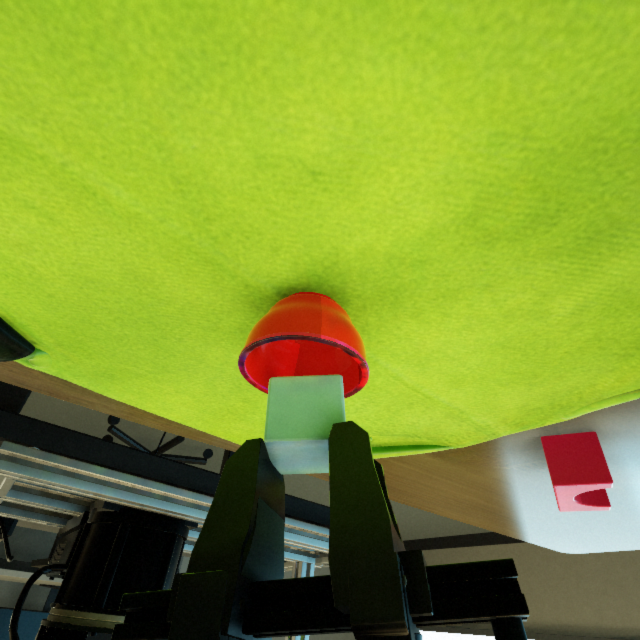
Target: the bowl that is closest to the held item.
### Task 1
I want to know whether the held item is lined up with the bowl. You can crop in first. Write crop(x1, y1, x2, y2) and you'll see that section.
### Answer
crop(190, 300, 410, 520)
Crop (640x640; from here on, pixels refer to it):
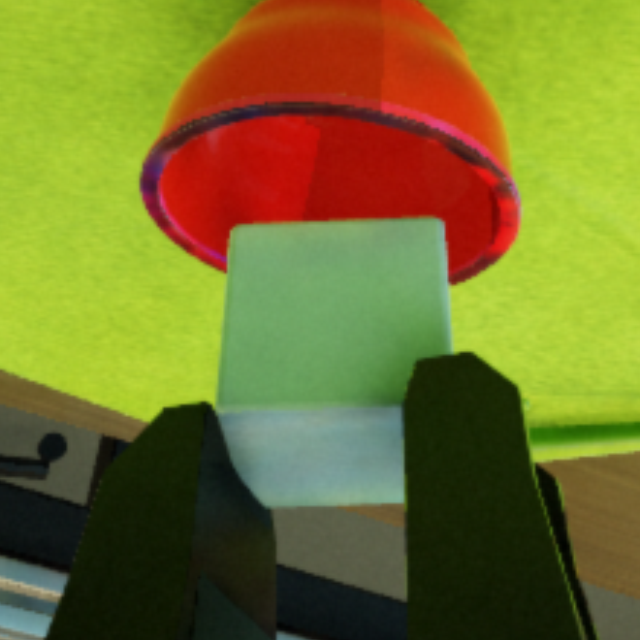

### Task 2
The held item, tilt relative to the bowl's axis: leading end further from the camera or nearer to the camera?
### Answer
Further

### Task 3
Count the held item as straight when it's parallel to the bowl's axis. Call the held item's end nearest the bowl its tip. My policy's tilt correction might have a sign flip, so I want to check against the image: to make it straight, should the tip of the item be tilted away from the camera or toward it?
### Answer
The tip should be tilted toward the camera.

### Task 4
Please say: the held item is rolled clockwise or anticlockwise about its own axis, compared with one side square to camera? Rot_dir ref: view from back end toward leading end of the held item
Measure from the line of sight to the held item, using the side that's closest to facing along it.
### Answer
Anticlockwise

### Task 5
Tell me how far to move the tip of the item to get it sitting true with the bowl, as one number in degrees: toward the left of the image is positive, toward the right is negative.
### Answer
-5.1°

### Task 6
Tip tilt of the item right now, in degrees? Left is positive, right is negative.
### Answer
+5.1°

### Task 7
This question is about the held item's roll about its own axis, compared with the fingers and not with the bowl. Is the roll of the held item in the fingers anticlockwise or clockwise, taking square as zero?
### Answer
Clockwise

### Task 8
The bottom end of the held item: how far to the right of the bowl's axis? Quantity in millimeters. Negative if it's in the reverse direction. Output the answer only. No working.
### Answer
2

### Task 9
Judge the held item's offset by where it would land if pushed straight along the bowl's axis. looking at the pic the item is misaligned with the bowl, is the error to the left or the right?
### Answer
to the right
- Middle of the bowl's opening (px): [329, 214]
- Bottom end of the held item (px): [342, 274]
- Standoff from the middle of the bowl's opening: 8 mm
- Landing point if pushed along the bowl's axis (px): [349, 218]
